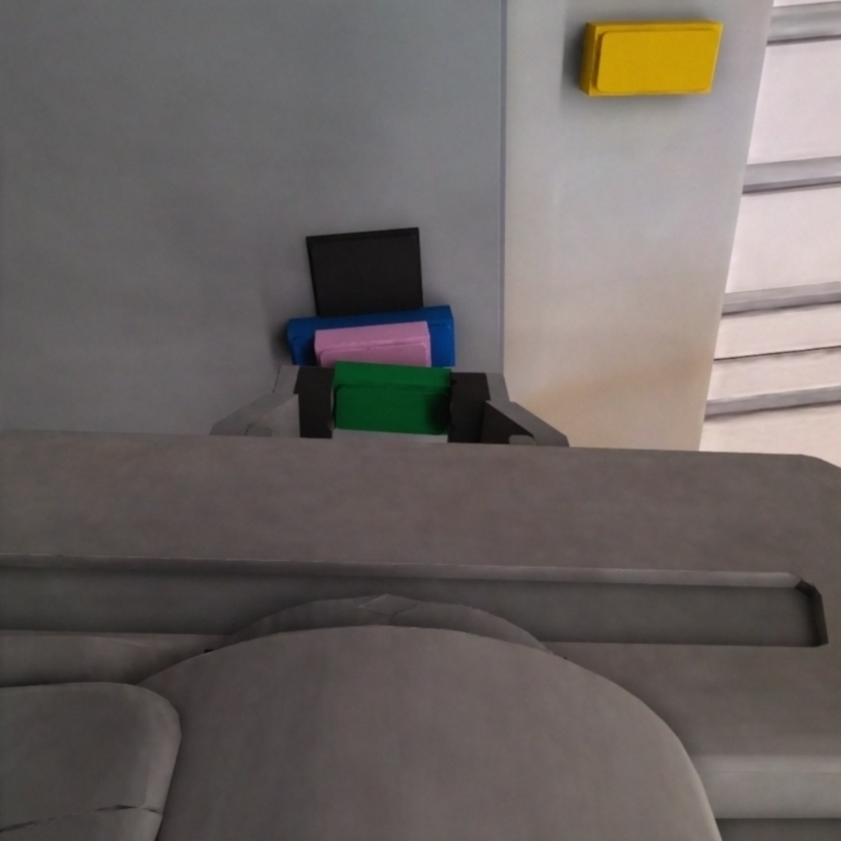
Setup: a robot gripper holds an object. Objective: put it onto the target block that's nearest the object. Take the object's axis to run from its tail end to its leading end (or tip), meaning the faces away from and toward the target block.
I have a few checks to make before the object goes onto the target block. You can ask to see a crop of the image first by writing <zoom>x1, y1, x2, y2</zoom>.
<zoom>260, 270, 470, 480</zoom>
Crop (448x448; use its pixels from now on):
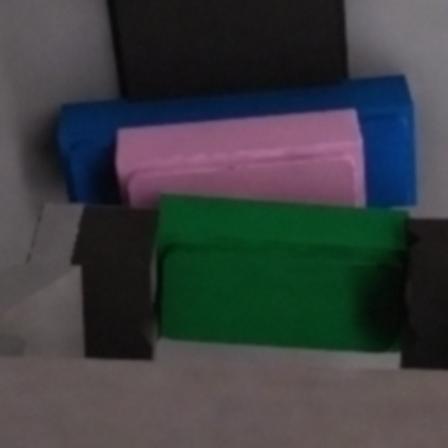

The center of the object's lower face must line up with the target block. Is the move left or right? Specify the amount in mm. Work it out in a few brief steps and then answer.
Leading end at (281, 253), target block at (245, 213)
Gap along the axis ≈ 4.3 mm
Pushed straight on, it lands at (279, 237)
Its miss has a component of 32.2 px right
Scale that way ≈ 7.59 px/mm
Offset = 32.2 / 7.59 = 4.2 mm
So: left, 4.2 mm

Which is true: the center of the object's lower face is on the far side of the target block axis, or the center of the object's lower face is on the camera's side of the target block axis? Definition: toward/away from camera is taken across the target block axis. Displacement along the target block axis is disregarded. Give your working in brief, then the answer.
Leading end at (281, 253), target block at (245, 213)
Gap along the axis ≈ 4.3 mm
Pushed straight on, it lands at (279, 237)
Its miss has a component of 27.5 px away from the camera
Scale that way ≈ 6.58 px/mm
Offset = 27.5 / 6.58 = 4.2 mm
So: far side

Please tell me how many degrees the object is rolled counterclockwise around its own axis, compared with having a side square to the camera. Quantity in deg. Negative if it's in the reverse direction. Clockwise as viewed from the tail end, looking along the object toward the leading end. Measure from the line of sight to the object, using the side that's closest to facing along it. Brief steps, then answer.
Across its leading end, its midline runs from (158, 245) to (403, 262)
Square to the camera, that would run from (158, 249) to (403, 257)
So it's rolled about 2° clockwise
So: -2

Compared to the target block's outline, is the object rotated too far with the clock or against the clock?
with

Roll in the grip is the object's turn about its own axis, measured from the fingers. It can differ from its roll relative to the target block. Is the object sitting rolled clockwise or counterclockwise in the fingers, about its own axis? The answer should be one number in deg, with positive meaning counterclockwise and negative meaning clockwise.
-2

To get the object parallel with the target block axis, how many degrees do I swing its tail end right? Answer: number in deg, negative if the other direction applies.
5

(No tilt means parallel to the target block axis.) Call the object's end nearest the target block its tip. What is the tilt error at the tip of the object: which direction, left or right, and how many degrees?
Right, 5°
